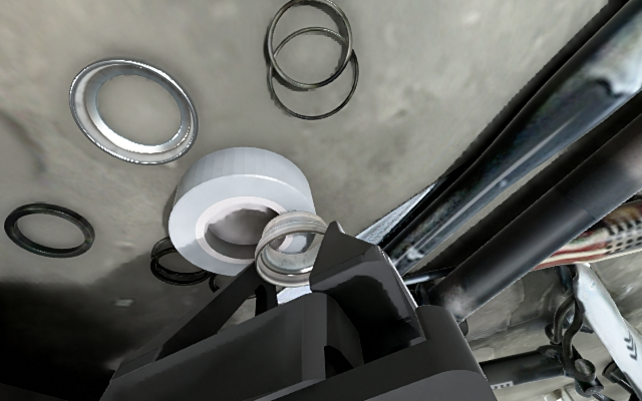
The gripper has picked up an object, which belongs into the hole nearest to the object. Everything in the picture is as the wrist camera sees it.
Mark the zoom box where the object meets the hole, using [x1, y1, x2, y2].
[190, 90, 450, 350]
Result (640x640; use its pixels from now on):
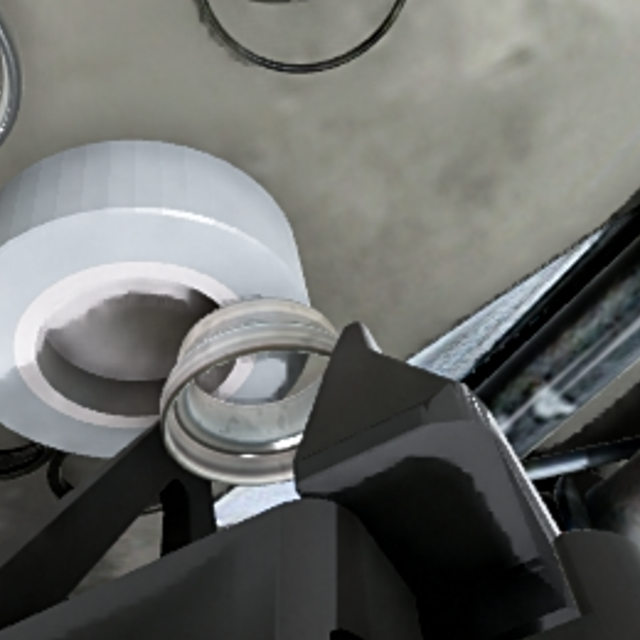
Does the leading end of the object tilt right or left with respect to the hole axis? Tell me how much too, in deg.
0°
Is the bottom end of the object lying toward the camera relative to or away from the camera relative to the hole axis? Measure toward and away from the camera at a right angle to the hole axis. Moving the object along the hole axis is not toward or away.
away
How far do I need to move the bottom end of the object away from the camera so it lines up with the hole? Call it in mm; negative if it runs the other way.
-1.4
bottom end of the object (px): (259, 356)
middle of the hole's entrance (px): (140, 352)
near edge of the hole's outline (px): (129, 277)
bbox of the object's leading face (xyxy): [178, 296, 338, 409]
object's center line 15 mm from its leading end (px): (268, 412)
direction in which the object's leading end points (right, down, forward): [-0.17, -0.64, 0.75]
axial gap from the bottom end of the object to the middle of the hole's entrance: 2.9 mm
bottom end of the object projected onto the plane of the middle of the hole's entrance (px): (258, 346)
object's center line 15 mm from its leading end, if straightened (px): (268, 412)
